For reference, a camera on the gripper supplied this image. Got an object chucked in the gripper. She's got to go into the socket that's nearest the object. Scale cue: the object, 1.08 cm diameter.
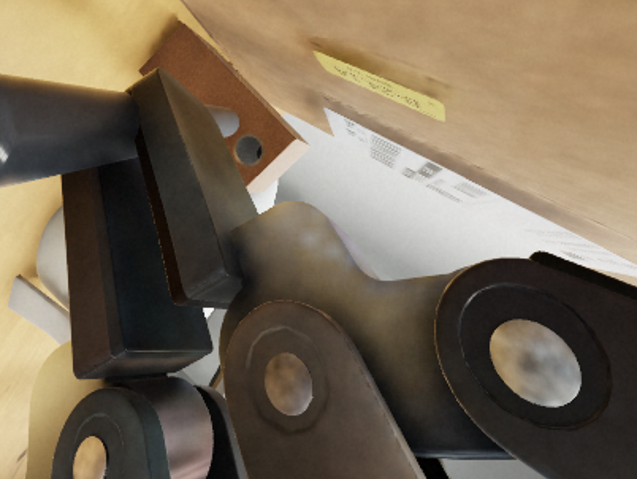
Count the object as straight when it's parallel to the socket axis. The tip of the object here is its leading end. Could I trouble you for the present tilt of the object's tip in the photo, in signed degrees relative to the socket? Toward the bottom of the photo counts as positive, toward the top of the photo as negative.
-5°

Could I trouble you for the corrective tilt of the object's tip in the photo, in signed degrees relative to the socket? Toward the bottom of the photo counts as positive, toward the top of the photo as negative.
+5°

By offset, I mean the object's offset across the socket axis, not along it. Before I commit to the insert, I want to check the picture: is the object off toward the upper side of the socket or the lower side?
It's off toward the upper side in the picture.

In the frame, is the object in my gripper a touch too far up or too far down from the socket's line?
up

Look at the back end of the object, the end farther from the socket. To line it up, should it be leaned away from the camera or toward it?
Away

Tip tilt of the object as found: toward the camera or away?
As found, the tip is tilted 11° away from the camera.

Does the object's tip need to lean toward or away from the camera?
It needs to lean toward the camera.
